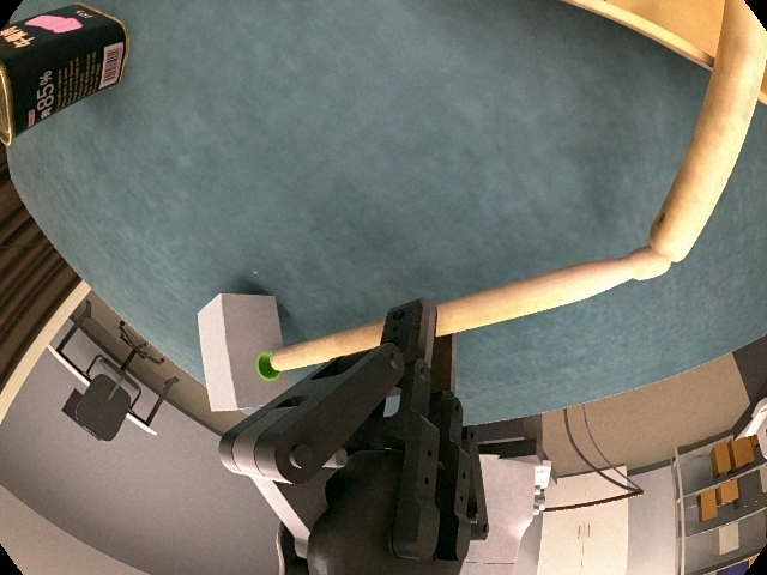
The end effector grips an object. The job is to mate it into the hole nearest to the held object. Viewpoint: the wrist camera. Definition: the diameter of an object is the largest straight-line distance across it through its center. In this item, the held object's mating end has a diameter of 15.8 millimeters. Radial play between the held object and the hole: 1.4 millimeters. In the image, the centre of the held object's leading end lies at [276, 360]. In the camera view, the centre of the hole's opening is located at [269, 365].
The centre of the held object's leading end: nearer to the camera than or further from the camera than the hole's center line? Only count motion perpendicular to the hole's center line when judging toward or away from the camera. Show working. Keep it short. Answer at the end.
Leading end at [276, 360], hole at [269, 365]
Gap along the axis ≈ 2.5 mm
Pushed straight in, it lands at [274, 361]
Its miss has a component of 6.6 px further from the camera
Scale that way ≈ 1.15 px/mm
Offset = 6.6 / 1.15 = 5.7 mm
So: further
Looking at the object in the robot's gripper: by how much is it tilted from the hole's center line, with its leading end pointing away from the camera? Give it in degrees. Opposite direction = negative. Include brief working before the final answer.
Leading end at [276, 360]
50 mm back along its center line: [323, 350]
If it were straight, that would be at [318, 347]
The difference has a component of 4.0 px further from the camera
At about 1.23 px/mm, that's 4.0 / 1.23 = 3.3 mm
Its back end leans asin(3.3 / 50) = 4° that way, so its leading end points nearer to the camera
So: -4
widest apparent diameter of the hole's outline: 26 px
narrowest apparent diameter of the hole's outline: 21 px
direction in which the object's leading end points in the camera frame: [-0.81, 0.28, 0.52]
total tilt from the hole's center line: 5°
